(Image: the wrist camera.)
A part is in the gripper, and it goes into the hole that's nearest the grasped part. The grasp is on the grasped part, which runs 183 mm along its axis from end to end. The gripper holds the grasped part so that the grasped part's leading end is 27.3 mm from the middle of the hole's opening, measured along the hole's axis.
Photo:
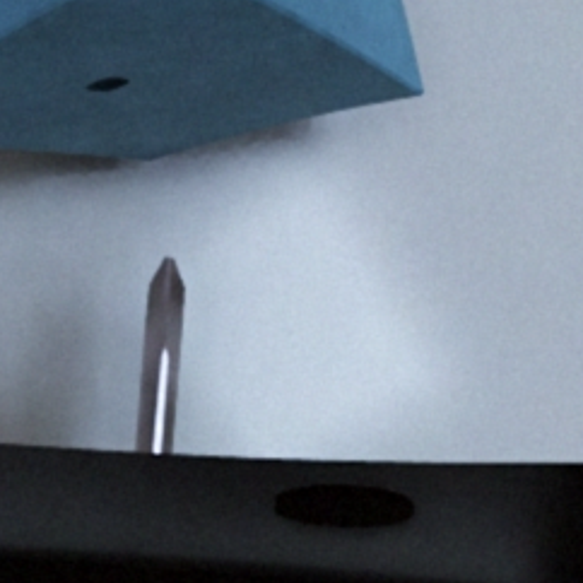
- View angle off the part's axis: 77°
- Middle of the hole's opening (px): [107, 84]
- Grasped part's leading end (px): [169, 257]
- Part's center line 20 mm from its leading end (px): [157, 403]
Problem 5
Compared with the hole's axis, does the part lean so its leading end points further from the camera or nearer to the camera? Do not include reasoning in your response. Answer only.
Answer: Further
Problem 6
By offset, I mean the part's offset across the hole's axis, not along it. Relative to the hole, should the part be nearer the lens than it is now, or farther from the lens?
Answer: Farther
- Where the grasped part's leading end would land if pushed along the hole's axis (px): [132, 70]
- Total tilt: 16°
